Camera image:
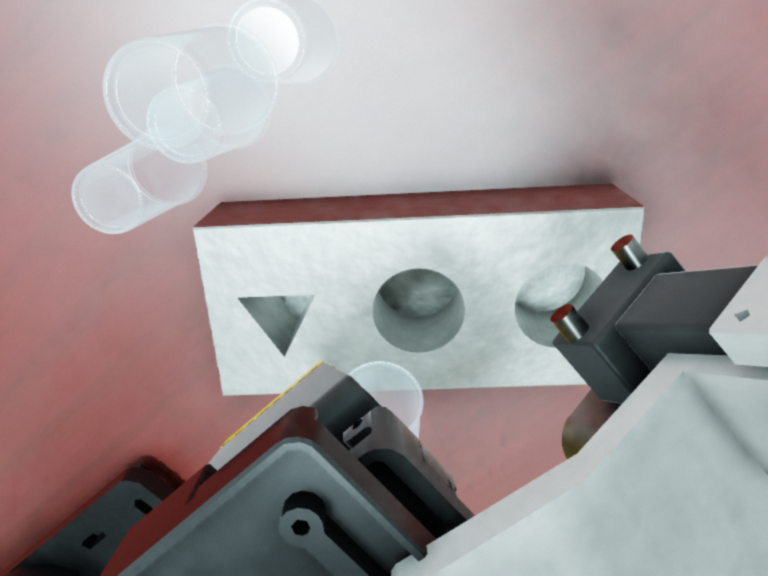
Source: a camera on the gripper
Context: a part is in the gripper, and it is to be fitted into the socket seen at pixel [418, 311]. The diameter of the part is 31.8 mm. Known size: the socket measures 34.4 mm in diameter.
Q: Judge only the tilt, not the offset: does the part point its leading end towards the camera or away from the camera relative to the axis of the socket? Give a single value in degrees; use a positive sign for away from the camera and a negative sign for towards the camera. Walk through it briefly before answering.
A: If it were straight, the part would be seen about 33° from end-on
It's seen about 25° from end-on
Its tail end leans 33 - 25 = 8° towards the camera, so its leading end points away from the camera
Answer: 8

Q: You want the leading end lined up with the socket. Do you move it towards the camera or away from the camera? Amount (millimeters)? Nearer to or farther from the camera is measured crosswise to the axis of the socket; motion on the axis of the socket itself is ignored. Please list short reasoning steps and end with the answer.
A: Leading end at [380, 401], socket at [418, 311]
Gap along the axis ≈ 15.8 mm
Pushed straight in, it lands at [381, 379]
Its miss has a component of 68.4 px away from the camera
Scale that way ≈ 2.32 px/mm
Offset = 68.4 / 2.32 = 29.5 mm
Answer: 29.5 mm towards

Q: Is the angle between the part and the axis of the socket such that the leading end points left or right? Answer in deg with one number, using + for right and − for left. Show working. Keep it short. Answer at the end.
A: Leading end at [380, 401]
10 mm back along its center line: [379, 413]
If it were straight, that would be at [378, 417]
The difference has a component of 0.2 px right
At about 2.83 px/mm, that's 0.2 / 2.83 = 0.1 mm
Its tail end leans asin(0.1 / 10) = 1° that way, so its leading end points left
Answer: -1
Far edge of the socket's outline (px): [417, 352]
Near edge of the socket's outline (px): [420, 268]
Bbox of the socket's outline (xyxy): [372, 268, 464, 352]
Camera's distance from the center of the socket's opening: 22.9 cm
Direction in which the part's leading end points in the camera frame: [0.03, -0.24, 0.97]
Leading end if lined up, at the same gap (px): [419, 330]
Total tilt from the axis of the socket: 8 deg
